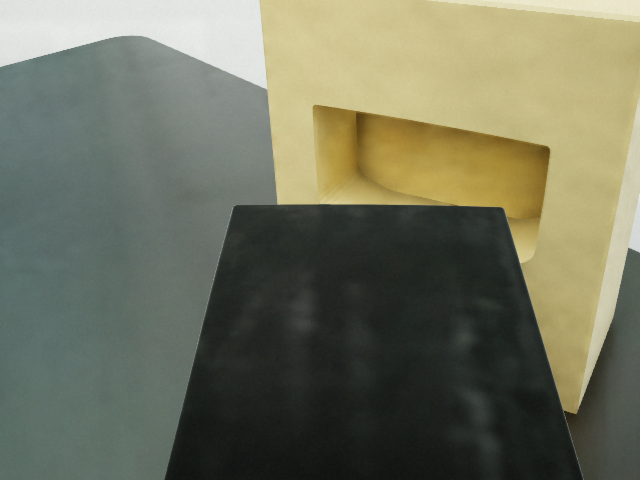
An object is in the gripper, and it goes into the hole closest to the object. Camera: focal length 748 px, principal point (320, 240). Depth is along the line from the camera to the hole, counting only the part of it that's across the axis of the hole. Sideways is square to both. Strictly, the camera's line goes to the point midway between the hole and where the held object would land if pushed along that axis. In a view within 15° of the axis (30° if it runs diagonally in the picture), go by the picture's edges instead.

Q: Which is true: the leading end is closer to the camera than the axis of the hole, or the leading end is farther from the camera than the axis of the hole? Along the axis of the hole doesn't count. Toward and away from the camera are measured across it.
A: Farther
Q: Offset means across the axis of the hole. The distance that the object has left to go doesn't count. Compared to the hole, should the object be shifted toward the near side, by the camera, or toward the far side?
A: Toward the near side, 3.4 mm.
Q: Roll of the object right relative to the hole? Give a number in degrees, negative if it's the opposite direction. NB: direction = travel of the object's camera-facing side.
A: 2
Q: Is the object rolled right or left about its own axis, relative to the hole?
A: Right
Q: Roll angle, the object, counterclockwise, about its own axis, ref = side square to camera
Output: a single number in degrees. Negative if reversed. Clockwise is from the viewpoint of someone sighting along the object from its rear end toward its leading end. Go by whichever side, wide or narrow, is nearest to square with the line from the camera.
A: 0
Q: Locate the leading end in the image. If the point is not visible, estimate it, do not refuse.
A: (366, 262)
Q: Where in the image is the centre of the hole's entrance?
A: (420, 186)
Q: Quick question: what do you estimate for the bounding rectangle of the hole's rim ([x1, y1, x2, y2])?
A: [311, 102, 551, 275]
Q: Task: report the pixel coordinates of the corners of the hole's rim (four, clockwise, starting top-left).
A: (311, 102), (551, 145), (533, 275), (318, 219)
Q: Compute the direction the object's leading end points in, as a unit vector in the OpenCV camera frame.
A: [0.05, -0.57, 0.82]
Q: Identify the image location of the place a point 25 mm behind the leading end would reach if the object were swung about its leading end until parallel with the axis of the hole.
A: (305, 332)
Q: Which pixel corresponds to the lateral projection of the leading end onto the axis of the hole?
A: (366, 246)
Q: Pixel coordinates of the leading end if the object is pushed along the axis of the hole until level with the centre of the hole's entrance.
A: (419, 201)
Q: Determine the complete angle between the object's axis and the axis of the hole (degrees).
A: 27
